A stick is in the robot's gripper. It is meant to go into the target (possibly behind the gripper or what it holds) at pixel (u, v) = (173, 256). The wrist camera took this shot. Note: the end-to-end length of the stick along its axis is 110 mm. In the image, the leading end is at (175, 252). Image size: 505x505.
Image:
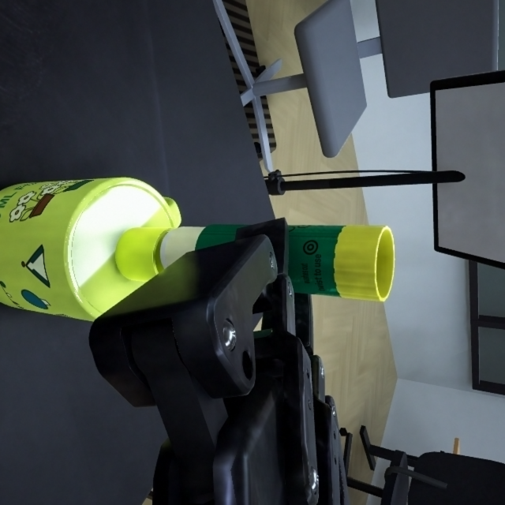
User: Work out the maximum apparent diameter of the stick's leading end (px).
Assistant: 47 px
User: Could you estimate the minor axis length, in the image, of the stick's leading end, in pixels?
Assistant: 32 px
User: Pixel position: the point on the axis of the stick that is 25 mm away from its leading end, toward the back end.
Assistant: (213, 254)
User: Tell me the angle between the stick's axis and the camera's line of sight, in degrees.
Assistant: 48 degrees
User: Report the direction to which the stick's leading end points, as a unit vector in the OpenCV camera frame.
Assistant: [-0.85, -0.04, 0.52]
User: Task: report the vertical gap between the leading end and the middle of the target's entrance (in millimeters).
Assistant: 2.9 mm
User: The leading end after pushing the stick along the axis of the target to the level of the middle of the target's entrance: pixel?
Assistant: (171, 251)
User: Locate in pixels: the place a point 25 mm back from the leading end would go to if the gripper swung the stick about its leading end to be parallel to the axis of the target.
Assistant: (213, 254)
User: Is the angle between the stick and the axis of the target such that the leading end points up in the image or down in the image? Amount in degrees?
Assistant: 0 degrees
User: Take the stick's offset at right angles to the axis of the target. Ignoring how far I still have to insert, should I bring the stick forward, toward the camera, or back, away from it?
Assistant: I should bring it back.
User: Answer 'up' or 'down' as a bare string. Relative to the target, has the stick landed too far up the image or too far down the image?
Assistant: up
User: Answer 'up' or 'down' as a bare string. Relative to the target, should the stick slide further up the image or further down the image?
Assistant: down
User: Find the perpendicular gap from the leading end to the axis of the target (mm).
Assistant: 2.7 mm
